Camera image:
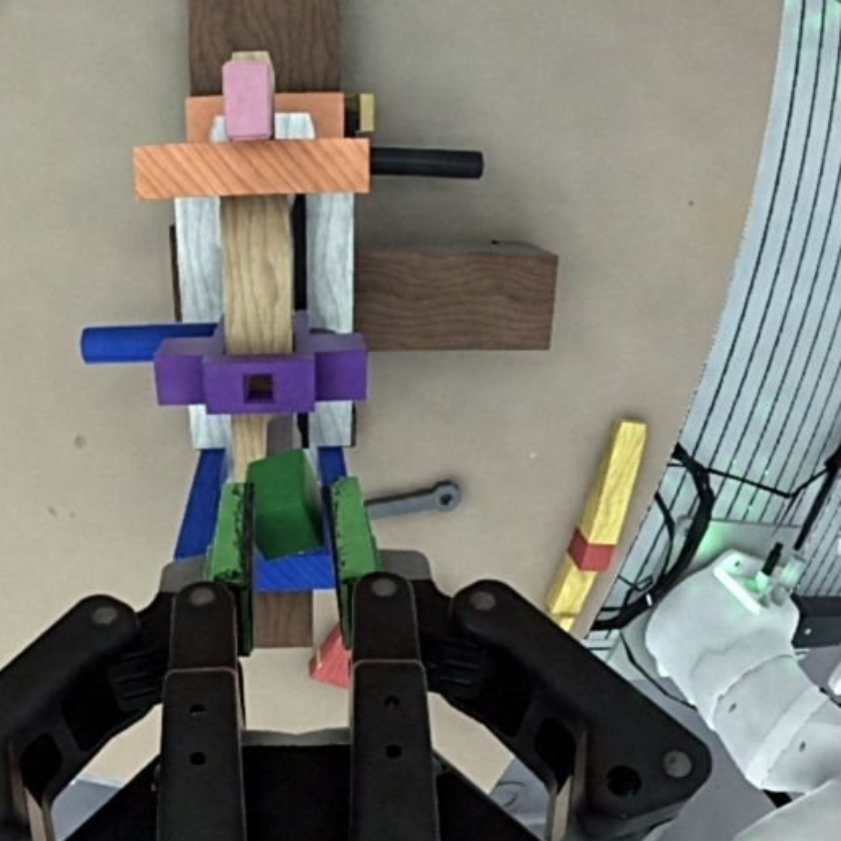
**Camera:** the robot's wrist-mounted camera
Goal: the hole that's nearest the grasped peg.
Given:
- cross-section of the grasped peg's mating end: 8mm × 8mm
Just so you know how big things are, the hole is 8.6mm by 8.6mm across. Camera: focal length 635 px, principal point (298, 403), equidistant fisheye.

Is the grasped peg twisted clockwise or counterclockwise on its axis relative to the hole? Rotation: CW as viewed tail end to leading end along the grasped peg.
Counterclockwise
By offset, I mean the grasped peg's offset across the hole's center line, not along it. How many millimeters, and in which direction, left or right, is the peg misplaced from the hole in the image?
8 mm, right
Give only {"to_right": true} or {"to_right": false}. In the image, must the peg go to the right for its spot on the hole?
{"to_right": false}
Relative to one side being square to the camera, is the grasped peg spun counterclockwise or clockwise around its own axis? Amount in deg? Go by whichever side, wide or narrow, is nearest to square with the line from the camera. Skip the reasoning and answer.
20.6° counterclockwise
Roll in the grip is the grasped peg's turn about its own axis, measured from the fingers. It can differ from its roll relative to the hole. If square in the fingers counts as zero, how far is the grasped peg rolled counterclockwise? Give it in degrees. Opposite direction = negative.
+18.6
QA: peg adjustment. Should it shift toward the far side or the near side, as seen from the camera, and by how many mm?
Near side, 4 mm
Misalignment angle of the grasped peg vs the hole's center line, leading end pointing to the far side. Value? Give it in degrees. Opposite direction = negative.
-7.2
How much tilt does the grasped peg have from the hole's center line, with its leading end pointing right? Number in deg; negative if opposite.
-0.4
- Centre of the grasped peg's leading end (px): (284, 420)
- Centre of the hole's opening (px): (259, 388)
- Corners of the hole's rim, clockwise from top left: (244, 375), (273, 374), (274, 401), (245, 401)
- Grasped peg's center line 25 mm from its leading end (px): (283, 469)
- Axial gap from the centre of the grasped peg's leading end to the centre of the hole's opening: 16 mm
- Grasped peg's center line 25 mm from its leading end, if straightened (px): (283, 459)
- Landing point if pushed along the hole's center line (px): (284, 400)
